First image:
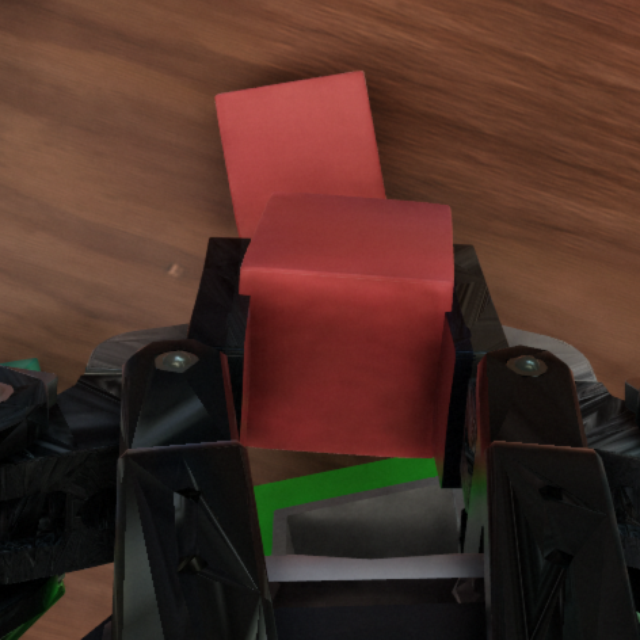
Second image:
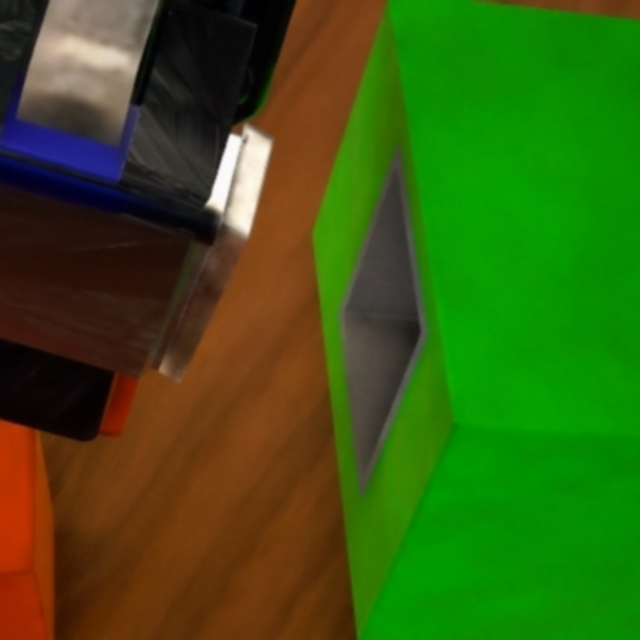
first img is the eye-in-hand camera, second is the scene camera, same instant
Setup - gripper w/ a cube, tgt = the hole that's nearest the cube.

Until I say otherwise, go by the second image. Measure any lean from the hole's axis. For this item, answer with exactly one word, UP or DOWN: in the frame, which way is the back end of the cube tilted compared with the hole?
UP
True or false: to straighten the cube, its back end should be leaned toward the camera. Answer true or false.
true
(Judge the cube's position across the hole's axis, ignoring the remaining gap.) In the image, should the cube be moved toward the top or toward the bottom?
Bottom
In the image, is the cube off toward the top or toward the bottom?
Top
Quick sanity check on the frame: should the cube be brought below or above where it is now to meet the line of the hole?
Below
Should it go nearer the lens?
No
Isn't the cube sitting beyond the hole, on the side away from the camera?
No
